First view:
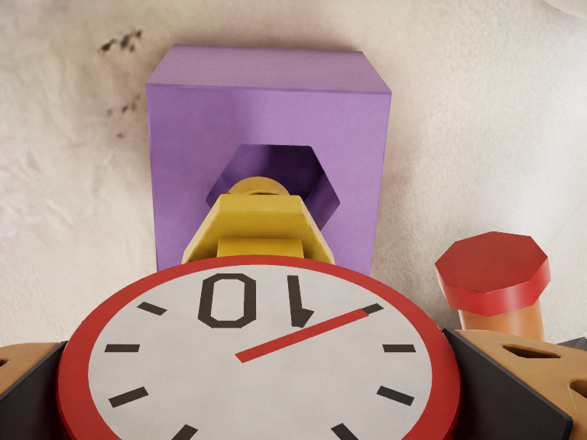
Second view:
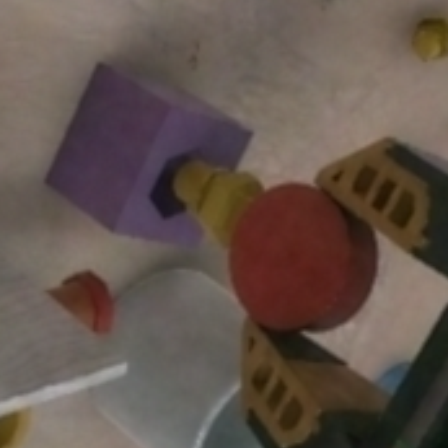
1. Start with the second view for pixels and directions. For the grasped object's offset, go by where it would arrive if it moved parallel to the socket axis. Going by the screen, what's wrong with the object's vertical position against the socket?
It's high
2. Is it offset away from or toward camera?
Toward
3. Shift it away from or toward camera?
Away
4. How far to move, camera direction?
1.0 mm away from the camera.
